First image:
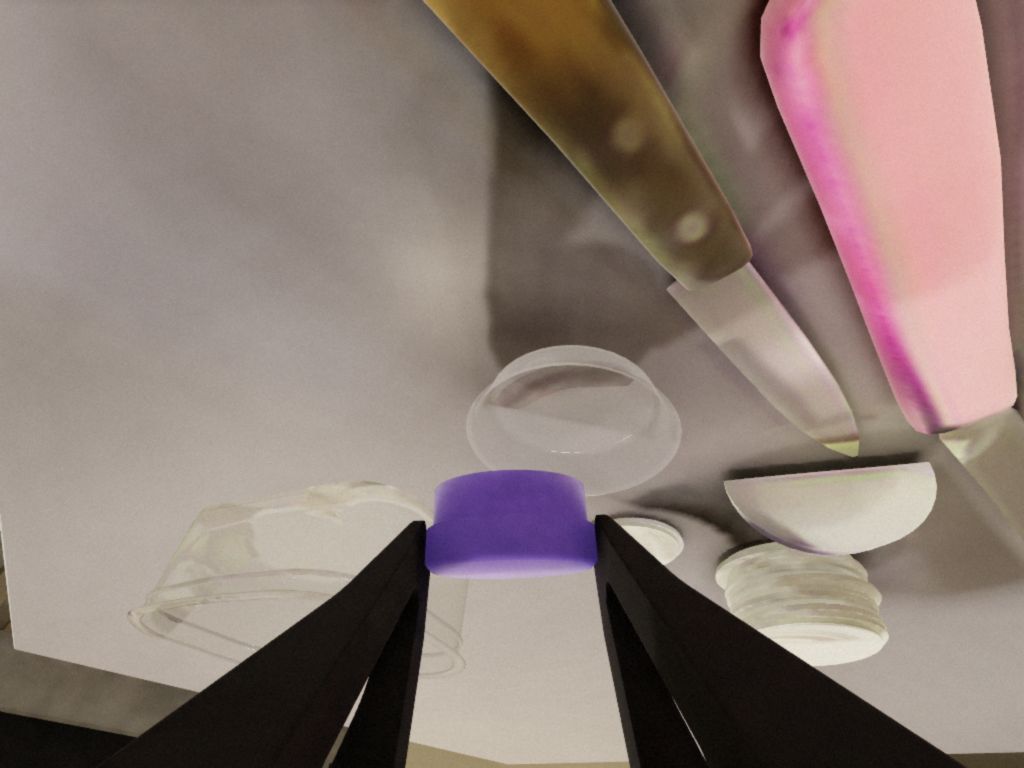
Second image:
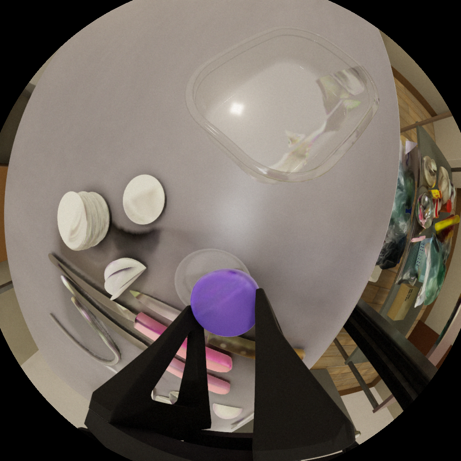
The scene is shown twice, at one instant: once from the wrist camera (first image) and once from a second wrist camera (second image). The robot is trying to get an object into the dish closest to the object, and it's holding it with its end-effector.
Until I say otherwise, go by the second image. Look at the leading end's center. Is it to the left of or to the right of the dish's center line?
right
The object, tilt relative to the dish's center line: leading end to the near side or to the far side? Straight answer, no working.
far side
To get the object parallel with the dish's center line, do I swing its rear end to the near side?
no
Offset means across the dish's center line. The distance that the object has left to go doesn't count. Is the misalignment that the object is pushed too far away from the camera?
No
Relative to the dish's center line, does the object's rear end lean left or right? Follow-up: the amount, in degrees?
15° left
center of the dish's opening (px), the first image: (570, 438)
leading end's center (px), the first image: (509, 491)
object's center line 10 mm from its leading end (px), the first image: (510, 532)
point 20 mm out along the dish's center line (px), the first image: (568, 500)
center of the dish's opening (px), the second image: (212, 286)
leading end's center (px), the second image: (231, 296)
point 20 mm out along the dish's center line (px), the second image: (208, 300)
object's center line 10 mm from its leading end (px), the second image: (226, 301)
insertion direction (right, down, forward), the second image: [0.04, -0.15, 0.99]
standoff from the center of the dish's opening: 20.3 mm
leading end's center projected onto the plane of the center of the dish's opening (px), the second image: (232, 283)
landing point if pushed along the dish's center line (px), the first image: (517, 429)
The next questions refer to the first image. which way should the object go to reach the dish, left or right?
right
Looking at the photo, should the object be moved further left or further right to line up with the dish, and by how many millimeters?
Further right, 15.1 mm
